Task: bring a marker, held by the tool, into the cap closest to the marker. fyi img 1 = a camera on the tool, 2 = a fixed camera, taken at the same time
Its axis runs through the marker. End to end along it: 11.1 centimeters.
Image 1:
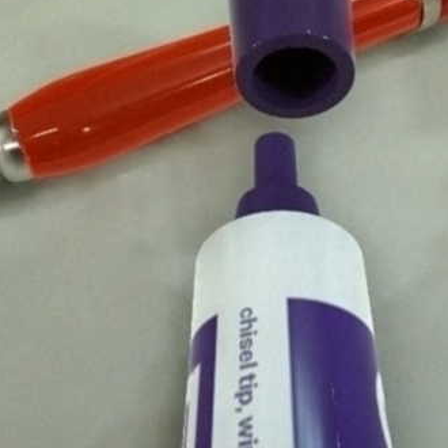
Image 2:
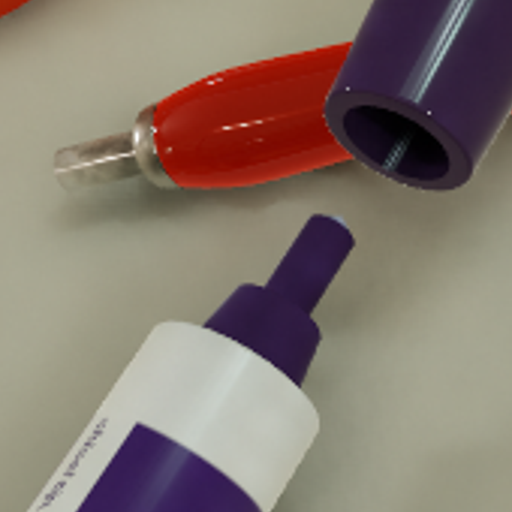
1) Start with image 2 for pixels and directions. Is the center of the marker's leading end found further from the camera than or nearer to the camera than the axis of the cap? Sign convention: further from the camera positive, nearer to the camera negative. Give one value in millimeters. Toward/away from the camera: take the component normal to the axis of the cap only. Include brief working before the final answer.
Image 2: leading end at (341, 216), cap at (395, 143)
Image 1: leading end at (274, 135), cap at (295, 79)
Let g be the gap along the axis, d the offset away from image 2's camera, and s the offset to the right in image 2
s ≈ -1.3 mm
In image 2 it looks 8.4 mm out along the axis: 0.89 g + 0.46 d = 8.4
In image 1 it looks -3.1 mm across the axis (right is positive): -0.63 d + 0.78 s = -3.1
Solving: g = 7.7 mm, d = 3.3 mm
Final answer: 3.3
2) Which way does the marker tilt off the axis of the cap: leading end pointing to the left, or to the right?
right
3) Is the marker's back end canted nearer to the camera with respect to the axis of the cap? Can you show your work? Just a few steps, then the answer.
If it were straight, the marker would be seen about 67° from end-on
It's seen about 62° from end-on
Its back end leans 67 - 62 = 5° nearer to the camera, so its leading end points further from the camera
Final answer: yes
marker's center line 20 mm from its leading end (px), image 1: (279, 271)
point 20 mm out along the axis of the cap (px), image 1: (305, 208)
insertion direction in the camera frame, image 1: [-0.02, -0.69, 0.73]
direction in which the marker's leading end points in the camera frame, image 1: [-0.01, -0.61, 0.79]
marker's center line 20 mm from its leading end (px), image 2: (232, 386)
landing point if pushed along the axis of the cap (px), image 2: (376, 151)
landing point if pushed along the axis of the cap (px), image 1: (272, 91)
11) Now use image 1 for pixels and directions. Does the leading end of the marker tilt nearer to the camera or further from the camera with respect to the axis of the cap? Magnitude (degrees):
further, 6°
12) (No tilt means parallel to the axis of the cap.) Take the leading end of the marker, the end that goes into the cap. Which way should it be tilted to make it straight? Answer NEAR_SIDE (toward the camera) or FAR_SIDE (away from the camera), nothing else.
NEAR_SIDE
